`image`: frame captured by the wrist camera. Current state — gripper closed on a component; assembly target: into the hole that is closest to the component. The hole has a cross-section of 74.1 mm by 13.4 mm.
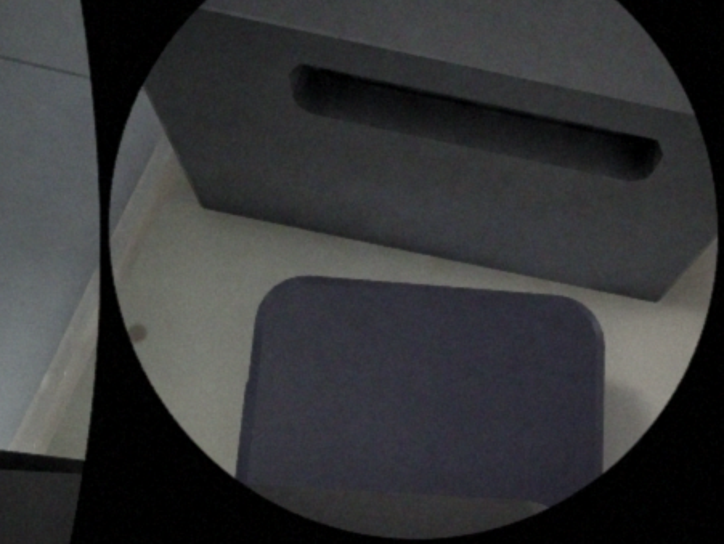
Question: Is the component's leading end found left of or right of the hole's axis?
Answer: left
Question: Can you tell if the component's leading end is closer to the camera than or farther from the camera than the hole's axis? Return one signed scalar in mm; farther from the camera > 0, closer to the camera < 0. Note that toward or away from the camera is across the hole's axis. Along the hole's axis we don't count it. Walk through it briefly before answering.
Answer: Leading end at (434, 287), hole at (475, 125)
Gap along the axis ≈ 28.7 mm
Pushed straight in, it lands at (459, 172)
Its miss has a component of 49.4 px farther from the camera
Scale that way ≈ 3.13 px/mm
Offset = 49.4 / 3.13 = 15.8 mm
Final answer: 15.8
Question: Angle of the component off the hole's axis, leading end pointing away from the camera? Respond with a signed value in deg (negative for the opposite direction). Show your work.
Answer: If it were straight, the component would be seen about 63° from end-on
It's seen about 72° from end-on
Its back end leans 72 - 63 = 9° farther from the camera, so its leading end points closer to the camera
Final answer: -9
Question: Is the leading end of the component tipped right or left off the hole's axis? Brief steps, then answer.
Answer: Leading end at (434, 287)
30 mm back along its center line: (425, 433)
If it were straight, that would be at (404, 426)
The difference has a component of 22.5 px right
At about 5.16 px/mm, that's 22.5 / 5.16 = 4.4 mm
Its back end leans asin(4.4 / 30) = 8° that way, so its leading end points left
Final answer: left
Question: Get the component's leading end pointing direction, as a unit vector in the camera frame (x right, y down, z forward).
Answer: [0.05, -0.98, 0.17]
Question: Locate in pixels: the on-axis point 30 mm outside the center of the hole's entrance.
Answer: (447, 257)
